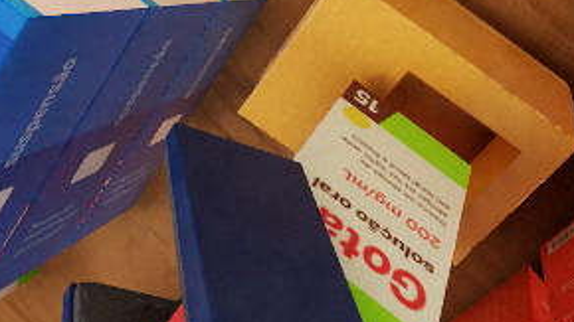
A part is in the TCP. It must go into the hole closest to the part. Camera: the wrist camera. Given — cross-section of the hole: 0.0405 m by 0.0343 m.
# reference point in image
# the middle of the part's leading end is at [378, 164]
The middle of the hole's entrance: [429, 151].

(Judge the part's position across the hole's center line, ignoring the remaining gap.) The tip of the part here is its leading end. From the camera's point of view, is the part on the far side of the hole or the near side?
The near side

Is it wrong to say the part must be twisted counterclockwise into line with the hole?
Yes

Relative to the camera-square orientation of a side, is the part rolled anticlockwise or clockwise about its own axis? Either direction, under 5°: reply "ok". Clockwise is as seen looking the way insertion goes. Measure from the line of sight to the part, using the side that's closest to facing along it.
clockwise

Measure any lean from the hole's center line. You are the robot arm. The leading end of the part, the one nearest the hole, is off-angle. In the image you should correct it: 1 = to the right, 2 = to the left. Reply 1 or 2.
2

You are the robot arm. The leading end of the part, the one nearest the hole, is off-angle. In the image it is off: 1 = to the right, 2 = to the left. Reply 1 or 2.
1

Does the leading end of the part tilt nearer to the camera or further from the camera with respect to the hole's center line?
further

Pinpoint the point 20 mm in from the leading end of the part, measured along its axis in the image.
[362, 195]

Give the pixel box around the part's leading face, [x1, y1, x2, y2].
[290, 77, 472, 248]

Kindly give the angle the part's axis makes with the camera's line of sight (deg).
26

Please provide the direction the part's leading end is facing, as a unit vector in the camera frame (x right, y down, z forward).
[0.29, -0.25, 0.92]

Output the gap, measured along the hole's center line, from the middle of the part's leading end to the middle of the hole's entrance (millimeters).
15.9

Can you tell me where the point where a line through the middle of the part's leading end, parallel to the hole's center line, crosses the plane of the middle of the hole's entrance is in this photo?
[384, 136]
